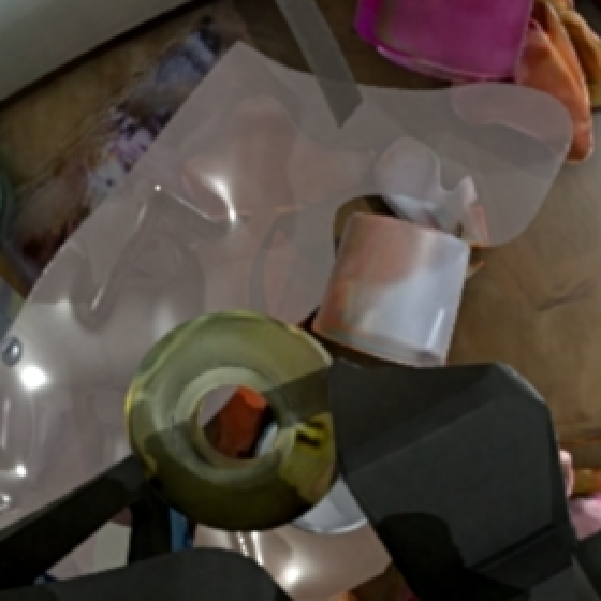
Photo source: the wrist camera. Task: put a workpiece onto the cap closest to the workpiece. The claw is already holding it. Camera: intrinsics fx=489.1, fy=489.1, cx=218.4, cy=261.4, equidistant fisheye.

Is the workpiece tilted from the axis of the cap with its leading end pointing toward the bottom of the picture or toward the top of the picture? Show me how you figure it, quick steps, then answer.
Leading end at (240, 420)
10 mm back along its center line: (231, 428)
If it were straight, that would be at (226, 431)
The difference has a component of 3.0 px toward the top of the picture
At about 3.82 px/mm, that's 3.0 / 3.82 = 0.8 mm
Its back end leans asin(0.8 / 10) = 5° that way, so its leading end points toward the bottom of the picture
Answer: down
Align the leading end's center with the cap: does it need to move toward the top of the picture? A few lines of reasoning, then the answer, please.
Leading end at (240, 420), cap at (322, 473)
Gap along the axis ≈ 20.0 mm
Pushed straight on, it lands at (263, 401)
Its miss has a component of 66.2 px toward the top of the picture
Scale that way ≈ 3.1 px/mm
Offset = 66.2 / 3.1 = 21.4 mm
Answer: no
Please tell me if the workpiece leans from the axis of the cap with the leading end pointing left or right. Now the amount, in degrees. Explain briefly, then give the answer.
Leading end at (240, 420)
10 mm back along its center line: (231, 428)
If it were straight, that would be at (226, 431)
The difference has a component of 4.5 px right
At about 3.86 px/mm, that's 4.5 / 3.86 = 1.2 mm
Its back end leans asin(1.2 / 10) = 7° that way, so its leading end points left
Answer: 7° left
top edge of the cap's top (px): (325, 404)
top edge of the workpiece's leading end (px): (243, 311)
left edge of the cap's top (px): (252, 465)
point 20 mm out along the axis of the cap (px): (307, 501)
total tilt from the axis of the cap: 8°
